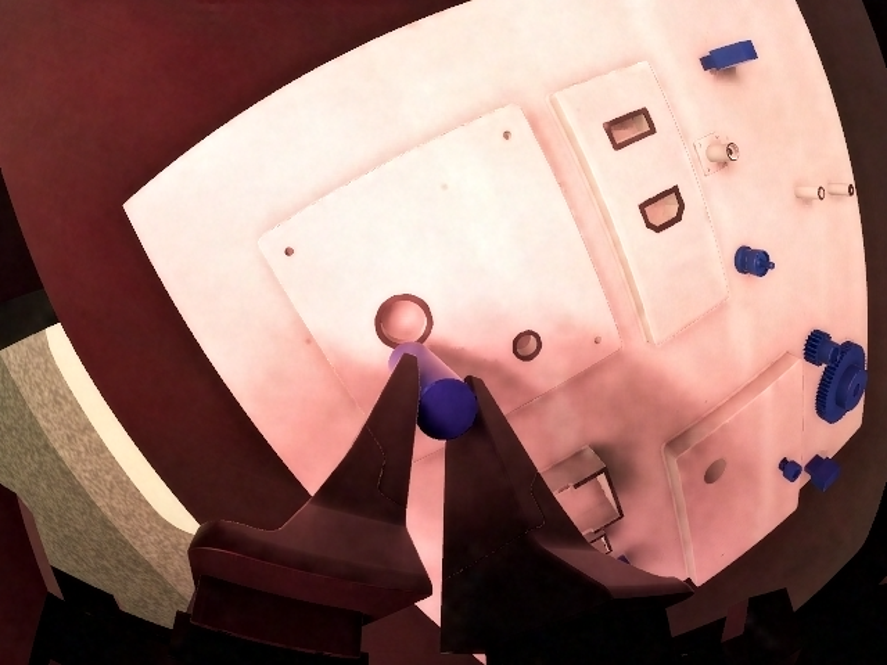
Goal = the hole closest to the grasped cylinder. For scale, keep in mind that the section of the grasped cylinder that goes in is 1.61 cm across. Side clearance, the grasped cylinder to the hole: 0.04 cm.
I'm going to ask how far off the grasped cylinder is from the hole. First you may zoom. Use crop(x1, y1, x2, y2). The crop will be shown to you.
crop(310, 230, 530, 450)
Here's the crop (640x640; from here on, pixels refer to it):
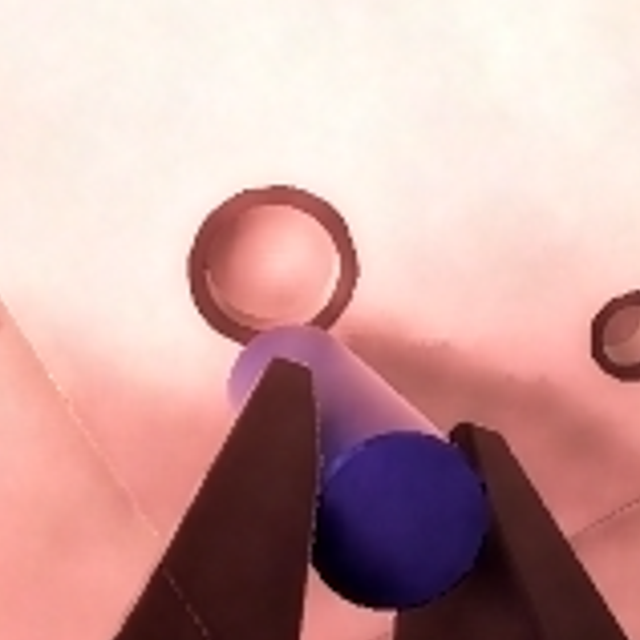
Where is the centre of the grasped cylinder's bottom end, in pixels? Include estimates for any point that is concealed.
[292, 388]
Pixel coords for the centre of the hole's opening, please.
[272, 270]
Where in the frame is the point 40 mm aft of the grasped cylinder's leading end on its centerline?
[372, 488]
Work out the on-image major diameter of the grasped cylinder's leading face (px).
133 px
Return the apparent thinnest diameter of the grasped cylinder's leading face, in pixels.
126 px
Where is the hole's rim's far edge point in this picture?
[281, 333]
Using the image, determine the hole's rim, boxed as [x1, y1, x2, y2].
[206, 204, 339, 333]
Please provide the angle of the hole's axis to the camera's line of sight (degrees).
15.0 degrees
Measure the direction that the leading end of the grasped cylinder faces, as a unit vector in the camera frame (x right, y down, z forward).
[-0.25, -0.15, 0.96]
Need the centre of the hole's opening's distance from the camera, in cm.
15.8 cm
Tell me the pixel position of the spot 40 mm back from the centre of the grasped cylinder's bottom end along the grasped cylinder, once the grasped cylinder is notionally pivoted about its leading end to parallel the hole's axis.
[316, 541]
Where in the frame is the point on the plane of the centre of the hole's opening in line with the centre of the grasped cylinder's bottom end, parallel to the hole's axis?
[287, 353]
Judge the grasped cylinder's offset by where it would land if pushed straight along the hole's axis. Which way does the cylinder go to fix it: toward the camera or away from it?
Toward the camera, 11.5 mm.
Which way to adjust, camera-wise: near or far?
Near.
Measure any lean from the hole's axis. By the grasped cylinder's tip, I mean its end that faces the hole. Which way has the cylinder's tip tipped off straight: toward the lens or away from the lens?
Away from the lens, by 6.1°.
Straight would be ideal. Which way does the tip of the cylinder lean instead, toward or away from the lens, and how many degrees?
Away from the lens, 6.1°
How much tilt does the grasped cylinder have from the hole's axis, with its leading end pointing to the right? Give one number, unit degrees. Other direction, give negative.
-8.2
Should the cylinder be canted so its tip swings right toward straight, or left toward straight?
Right
